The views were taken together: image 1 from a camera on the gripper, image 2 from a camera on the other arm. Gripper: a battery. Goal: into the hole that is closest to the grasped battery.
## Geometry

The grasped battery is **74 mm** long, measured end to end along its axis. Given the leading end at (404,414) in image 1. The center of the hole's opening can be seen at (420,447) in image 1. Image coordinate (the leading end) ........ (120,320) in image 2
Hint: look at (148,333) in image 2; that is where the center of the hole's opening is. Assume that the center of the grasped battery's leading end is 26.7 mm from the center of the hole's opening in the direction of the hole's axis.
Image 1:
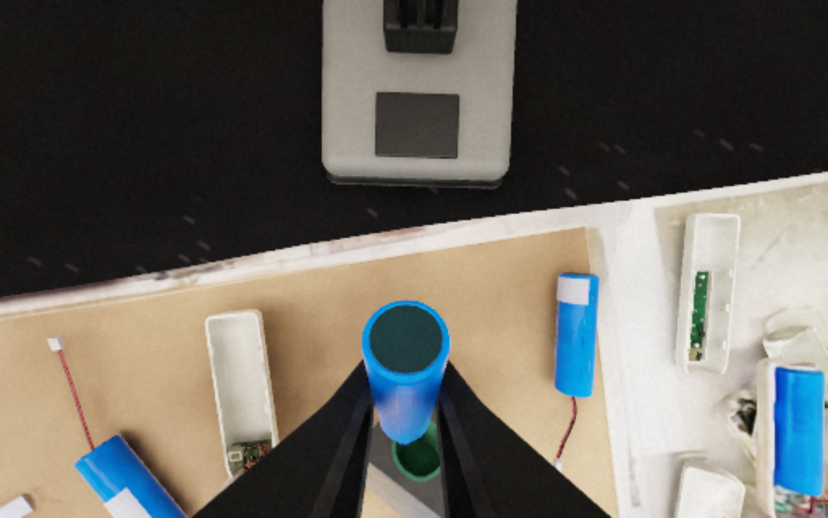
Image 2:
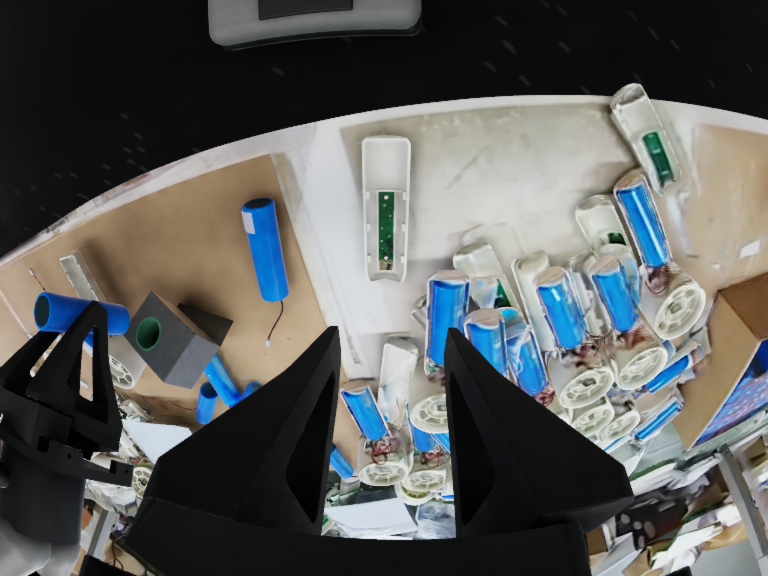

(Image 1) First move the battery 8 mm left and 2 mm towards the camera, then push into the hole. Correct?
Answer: Not yet. That move goes the wrong way. Swing the battery's tail end 13 degrees away from the camera, pivoting on its leading end. Shift the battery 8 mm right and 2 mm towards the camera. Then push it straight in.
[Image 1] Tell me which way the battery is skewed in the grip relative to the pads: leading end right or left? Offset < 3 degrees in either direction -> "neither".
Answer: neither
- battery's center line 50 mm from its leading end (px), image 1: (405,373)
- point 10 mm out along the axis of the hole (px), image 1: (421,438)
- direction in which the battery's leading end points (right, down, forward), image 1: [-0.03, 0.64, 0.76]
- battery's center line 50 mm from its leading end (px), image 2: (70,314)
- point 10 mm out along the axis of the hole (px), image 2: (140,330)
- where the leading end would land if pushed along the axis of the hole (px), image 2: (141,330)
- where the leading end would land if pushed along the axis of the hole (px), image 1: (404,442)
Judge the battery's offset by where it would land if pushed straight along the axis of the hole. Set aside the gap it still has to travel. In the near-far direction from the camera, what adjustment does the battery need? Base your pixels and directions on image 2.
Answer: Move it nearer the camera.
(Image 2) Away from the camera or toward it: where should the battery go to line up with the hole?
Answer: Toward it
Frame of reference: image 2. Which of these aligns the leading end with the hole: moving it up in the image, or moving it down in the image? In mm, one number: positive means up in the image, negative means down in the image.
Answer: 0
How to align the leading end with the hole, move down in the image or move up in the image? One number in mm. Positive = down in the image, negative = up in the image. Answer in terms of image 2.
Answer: 0
